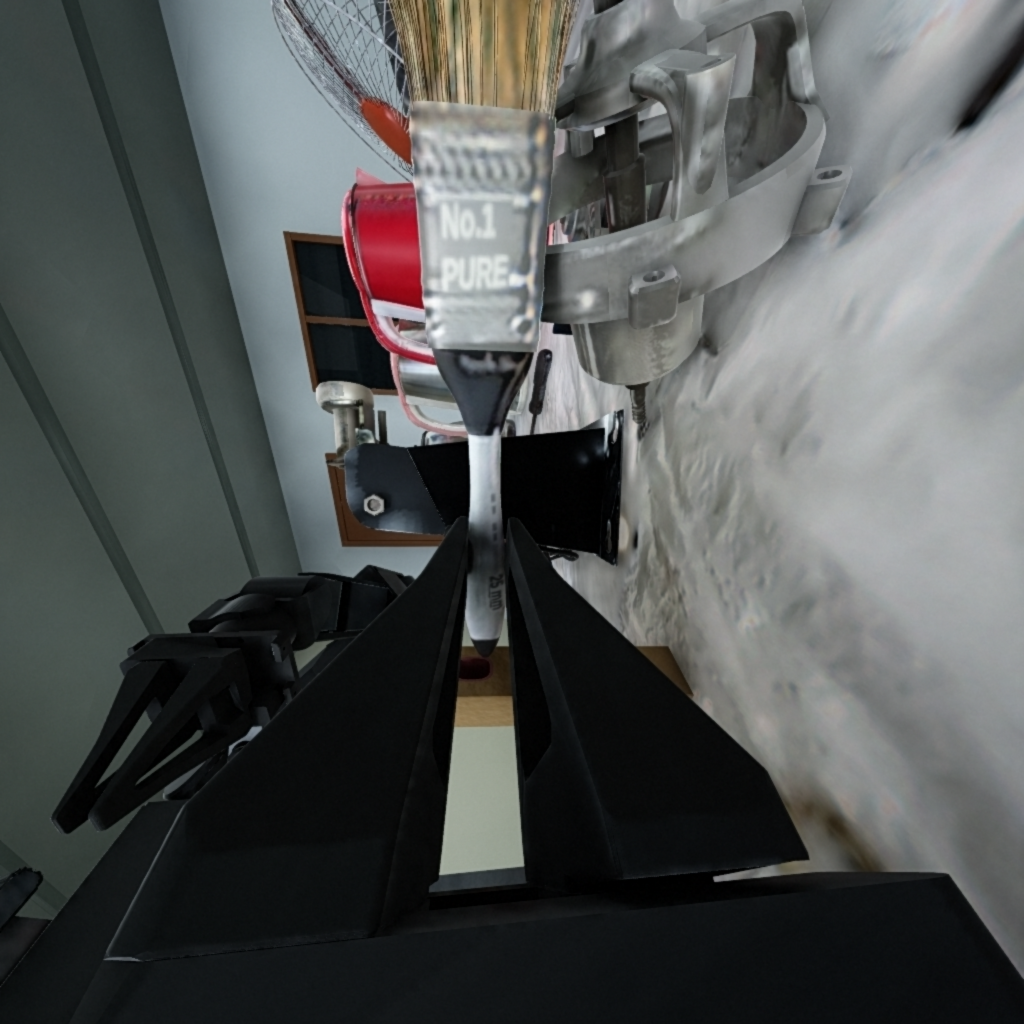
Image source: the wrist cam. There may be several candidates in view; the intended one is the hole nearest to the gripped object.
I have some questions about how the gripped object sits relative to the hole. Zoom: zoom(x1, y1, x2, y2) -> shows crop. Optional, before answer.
zoom(410, 530, 570, 690)
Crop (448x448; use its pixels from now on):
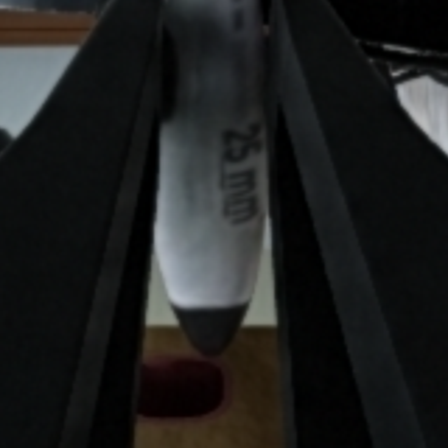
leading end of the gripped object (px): (211, 347)
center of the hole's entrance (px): (176, 388)
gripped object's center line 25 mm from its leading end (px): (207, 226)
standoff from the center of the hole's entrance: 4 mm
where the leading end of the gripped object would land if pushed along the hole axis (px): (211, 363)
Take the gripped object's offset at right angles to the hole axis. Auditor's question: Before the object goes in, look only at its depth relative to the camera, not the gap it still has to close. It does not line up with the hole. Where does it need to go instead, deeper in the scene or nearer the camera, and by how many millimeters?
Nearer the camera, 4 mm
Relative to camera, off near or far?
Far
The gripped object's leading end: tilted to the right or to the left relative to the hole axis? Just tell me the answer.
right
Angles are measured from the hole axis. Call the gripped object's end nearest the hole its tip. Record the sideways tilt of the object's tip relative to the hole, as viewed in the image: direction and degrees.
Right, 2°
